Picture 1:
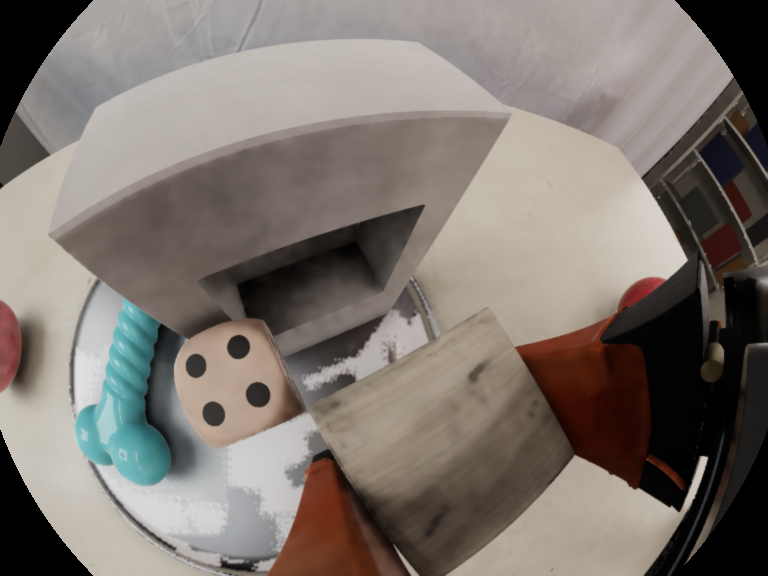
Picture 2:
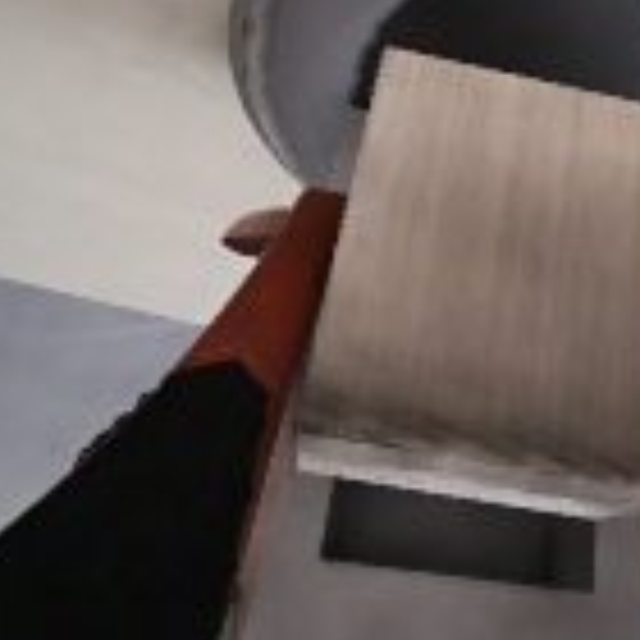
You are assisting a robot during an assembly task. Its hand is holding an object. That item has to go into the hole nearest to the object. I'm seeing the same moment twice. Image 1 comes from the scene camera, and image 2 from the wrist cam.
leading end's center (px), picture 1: (387, 371)
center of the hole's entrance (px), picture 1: (319, 288)
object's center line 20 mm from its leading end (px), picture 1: (422, 430)
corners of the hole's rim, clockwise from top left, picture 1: (196, 280), (426, 203), (382, 291), (255, 343)
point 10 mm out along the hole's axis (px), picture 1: (334, 320)
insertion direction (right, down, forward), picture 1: [-0.45, -0.85, 0.28]
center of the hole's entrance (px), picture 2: (475, 424)
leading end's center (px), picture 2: (469, 339)
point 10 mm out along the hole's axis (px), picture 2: (487, 415)
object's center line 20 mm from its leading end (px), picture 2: (493, 309)
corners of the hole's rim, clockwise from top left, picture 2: (370, 276), (599, 317), (595, 594), (318, 559)
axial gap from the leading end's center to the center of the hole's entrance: 28.0 mm
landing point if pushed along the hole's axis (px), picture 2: (438, 376)
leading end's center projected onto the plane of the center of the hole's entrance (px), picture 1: (345, 288)
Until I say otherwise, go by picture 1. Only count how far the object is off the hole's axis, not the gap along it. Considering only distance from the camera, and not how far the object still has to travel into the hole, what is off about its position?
It is too far from the camera
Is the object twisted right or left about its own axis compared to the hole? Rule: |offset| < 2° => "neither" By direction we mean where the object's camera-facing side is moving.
neither
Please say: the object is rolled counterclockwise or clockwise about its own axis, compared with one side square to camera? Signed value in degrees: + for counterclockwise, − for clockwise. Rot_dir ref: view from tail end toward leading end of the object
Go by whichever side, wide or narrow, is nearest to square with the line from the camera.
-15
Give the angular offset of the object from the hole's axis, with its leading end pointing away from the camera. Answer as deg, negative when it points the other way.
+2
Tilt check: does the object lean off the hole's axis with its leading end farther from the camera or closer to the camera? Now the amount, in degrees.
2° farther
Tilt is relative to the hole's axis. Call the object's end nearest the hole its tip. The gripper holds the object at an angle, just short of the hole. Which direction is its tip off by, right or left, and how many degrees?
Left, 3 degrees
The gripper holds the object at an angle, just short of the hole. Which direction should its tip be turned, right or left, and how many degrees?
Right, 3 degrees
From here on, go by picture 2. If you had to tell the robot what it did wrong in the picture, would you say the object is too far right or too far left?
I'd say it's too far left.
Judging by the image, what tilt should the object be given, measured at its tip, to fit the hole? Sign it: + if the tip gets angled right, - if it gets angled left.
-3°
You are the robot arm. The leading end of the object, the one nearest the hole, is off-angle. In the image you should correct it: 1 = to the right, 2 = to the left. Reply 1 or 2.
2
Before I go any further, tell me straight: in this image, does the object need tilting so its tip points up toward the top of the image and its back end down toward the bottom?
No
